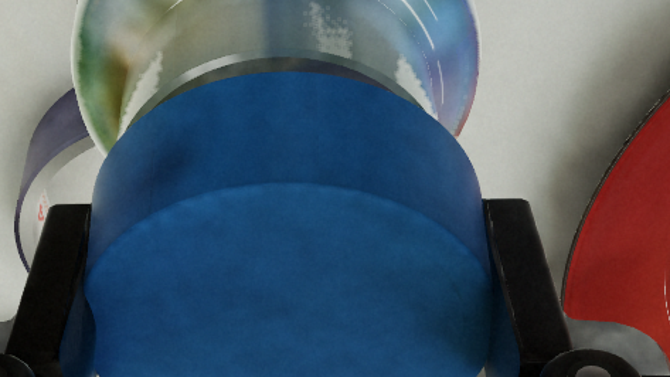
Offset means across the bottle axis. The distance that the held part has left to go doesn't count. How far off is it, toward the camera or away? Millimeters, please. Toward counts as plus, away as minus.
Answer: -1.3 mm
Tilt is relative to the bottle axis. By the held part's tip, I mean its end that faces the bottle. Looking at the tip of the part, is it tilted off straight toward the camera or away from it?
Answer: Toward
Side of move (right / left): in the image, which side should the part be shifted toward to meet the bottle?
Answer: Left
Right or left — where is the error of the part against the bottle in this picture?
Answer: Right
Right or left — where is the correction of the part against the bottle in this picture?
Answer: Left
